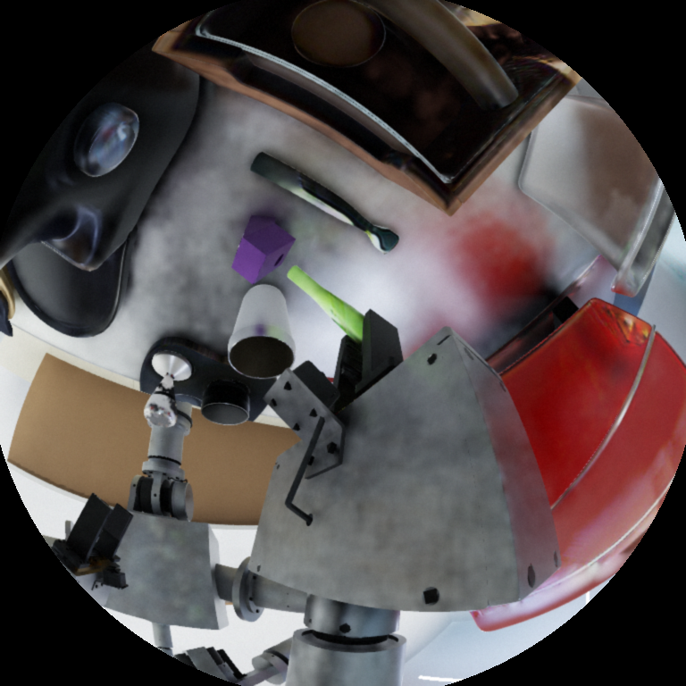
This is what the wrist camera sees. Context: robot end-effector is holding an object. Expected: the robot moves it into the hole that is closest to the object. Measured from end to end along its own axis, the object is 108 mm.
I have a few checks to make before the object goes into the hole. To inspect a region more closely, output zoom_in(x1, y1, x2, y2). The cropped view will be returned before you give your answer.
zoom_in(260, 230, 360, 330)
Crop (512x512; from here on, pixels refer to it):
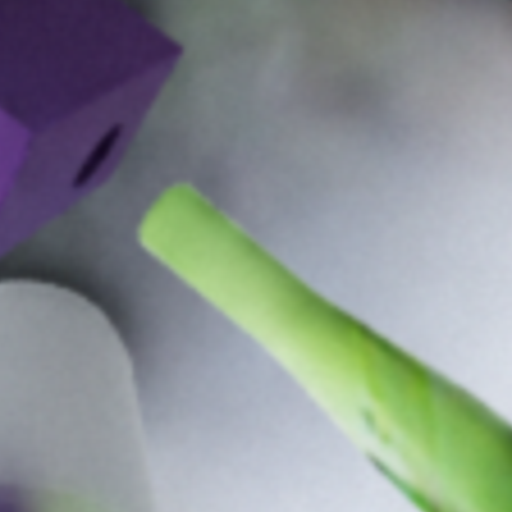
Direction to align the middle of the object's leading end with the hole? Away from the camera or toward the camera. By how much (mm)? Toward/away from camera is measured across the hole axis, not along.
Unclear from this view: probably between 8 mm toward and 4 mm away. I'd look again from closer, or from another side.
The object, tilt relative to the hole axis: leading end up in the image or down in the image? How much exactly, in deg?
up, 2°
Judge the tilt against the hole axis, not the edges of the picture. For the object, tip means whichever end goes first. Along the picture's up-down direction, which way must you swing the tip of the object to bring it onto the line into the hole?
Downward
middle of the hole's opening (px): (97, 156)
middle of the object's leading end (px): (154, 205)
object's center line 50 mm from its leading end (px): (404, 415)
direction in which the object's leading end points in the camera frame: [-0.76, -0.64, -0.16]
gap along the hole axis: 11 mm
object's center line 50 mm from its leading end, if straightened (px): (409, 408)
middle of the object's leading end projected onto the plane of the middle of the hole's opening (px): (99, 162)
